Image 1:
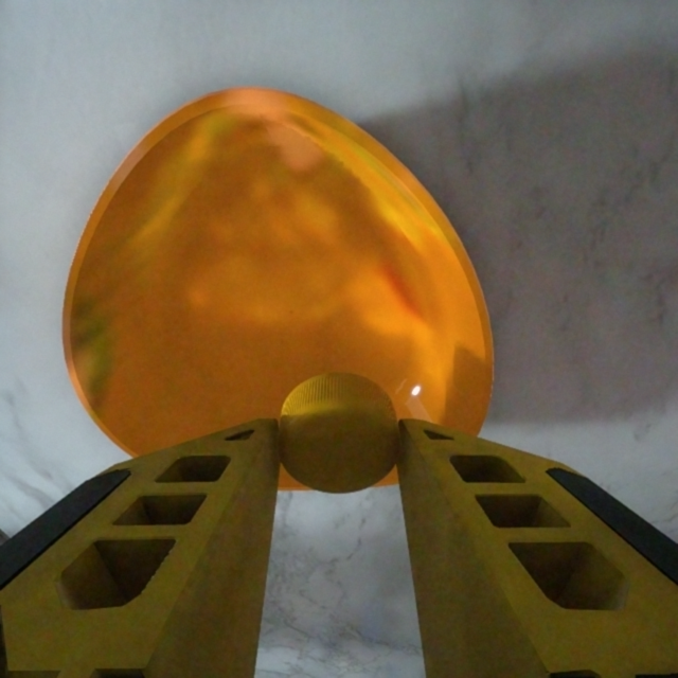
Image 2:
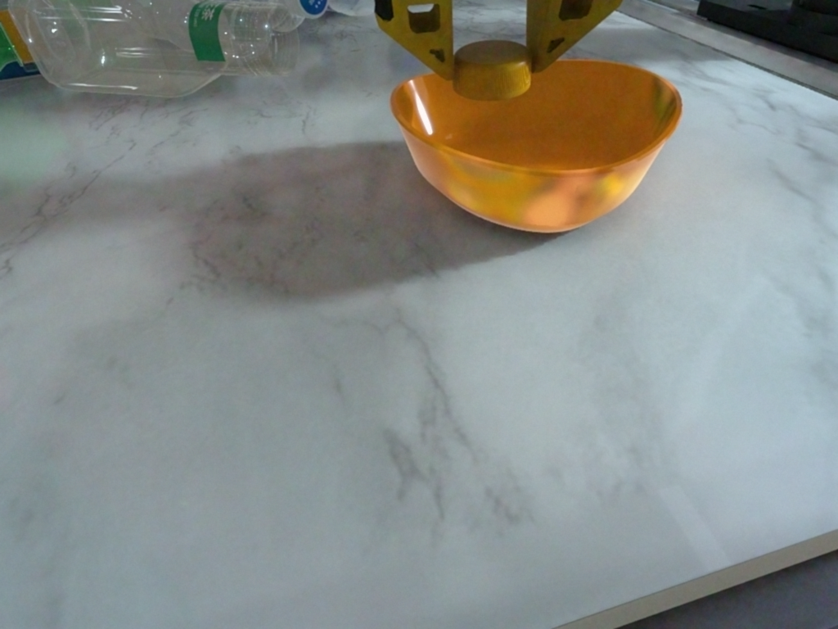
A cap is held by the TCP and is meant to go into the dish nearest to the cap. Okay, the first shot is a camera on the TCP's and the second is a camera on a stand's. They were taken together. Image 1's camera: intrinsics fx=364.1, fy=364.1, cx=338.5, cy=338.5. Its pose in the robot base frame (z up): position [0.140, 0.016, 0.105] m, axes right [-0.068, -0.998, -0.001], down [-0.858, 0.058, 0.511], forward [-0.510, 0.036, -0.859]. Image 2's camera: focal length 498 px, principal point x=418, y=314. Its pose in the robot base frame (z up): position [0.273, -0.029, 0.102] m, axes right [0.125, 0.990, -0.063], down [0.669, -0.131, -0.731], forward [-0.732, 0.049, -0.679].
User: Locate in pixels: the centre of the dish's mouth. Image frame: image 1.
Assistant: x=288, y=369
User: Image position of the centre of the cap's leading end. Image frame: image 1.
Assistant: x=338, y=420
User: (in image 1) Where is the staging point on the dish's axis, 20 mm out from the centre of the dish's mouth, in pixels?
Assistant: x=276, y=427
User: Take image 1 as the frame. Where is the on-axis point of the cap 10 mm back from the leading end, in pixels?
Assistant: x=339, y=447
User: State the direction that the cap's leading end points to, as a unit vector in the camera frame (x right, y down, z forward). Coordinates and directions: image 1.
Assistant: [-0.01, -0.46, 0.89]
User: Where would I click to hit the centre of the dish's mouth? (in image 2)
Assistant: x=529, y=101
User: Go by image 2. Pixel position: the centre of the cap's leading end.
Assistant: x=490, y=84
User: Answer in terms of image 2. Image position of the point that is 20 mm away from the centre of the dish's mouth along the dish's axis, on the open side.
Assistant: x=535, y=42
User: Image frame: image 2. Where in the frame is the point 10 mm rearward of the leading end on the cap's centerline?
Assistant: x=491, y=57
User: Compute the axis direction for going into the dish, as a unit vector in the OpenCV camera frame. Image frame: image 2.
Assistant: [0.06, 0.73, 0.68]
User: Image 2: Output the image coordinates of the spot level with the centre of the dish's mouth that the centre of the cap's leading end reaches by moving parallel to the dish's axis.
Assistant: x=490, y=90
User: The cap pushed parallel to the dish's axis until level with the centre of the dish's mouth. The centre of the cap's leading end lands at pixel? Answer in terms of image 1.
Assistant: x=338, y=414
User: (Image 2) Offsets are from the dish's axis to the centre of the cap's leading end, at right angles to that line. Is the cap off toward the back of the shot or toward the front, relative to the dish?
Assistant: Toward the back
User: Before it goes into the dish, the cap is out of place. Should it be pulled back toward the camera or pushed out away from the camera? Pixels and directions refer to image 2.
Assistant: Pulled back
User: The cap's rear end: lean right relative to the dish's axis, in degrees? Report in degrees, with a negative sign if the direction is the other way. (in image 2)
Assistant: 0.0
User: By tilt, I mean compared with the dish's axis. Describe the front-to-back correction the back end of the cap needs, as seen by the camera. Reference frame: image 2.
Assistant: Leaning away from the camera
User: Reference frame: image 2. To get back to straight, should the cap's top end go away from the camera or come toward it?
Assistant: Away
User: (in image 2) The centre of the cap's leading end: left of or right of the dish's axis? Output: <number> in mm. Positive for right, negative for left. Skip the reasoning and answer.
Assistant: -15.2
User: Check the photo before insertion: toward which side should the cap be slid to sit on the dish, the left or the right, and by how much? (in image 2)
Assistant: The right, 15.2 mm
